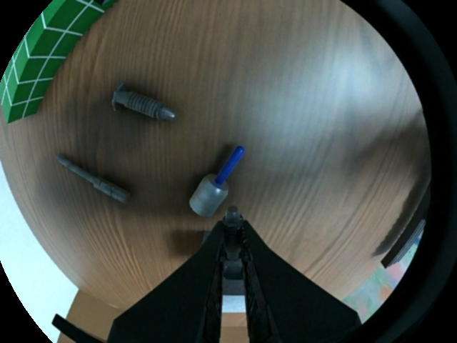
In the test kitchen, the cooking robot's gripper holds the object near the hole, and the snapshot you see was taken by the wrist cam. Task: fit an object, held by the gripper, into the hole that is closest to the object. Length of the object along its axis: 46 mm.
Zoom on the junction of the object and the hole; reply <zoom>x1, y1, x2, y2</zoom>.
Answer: <zoom>160, 180, 300, 320</zoom>
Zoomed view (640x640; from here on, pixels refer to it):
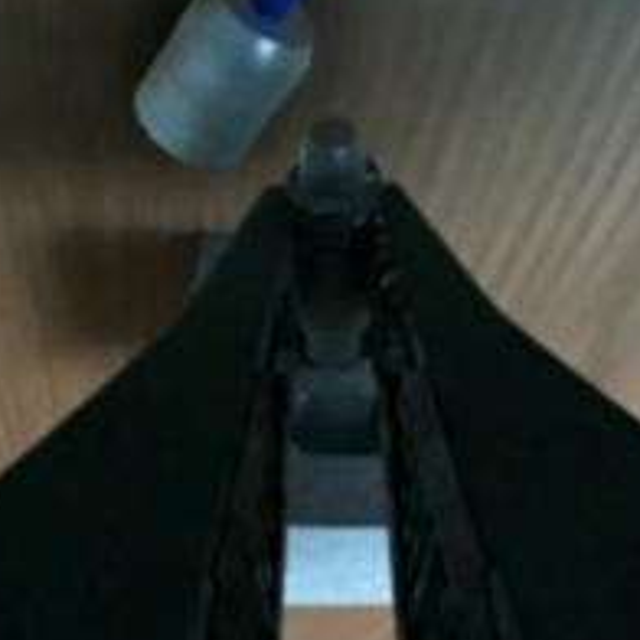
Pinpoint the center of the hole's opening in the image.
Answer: [341, 424]
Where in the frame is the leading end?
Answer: [332, 340]
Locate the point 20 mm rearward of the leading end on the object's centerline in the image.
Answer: [332, 269]
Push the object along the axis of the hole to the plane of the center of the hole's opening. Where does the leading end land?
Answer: [321, 410]
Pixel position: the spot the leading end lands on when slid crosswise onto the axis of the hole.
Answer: [356, 355]
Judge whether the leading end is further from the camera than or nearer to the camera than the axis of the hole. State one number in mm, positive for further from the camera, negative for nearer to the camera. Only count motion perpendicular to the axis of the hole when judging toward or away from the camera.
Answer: 2.1
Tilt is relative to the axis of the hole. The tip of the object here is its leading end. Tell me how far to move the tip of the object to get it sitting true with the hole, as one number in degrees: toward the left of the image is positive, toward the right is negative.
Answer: 4°
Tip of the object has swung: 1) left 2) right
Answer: 2
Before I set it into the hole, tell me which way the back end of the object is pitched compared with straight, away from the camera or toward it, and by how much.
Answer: Toward the camera by 9°
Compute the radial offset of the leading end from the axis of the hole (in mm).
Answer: 4.3
